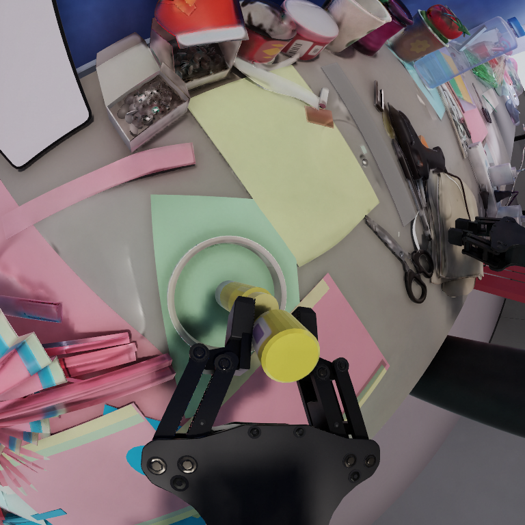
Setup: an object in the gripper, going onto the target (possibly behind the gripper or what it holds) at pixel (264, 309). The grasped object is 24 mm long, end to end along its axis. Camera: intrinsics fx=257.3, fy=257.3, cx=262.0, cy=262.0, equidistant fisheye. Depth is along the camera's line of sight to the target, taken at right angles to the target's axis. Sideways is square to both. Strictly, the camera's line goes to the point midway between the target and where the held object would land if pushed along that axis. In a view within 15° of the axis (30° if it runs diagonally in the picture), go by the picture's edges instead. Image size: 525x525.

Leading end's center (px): [275, 333]
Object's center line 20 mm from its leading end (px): [289, 353]
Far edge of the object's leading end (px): [294, 342]
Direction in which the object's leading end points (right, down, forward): [-0.20, -0.10, 0.97]
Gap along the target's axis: 22 mm
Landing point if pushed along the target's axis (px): [255, 321]
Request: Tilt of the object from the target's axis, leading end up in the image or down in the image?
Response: Up
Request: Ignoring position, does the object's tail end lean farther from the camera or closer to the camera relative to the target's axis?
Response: Closer
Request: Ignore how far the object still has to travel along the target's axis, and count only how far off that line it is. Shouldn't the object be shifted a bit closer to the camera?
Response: No
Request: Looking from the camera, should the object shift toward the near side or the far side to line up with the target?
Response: Far side
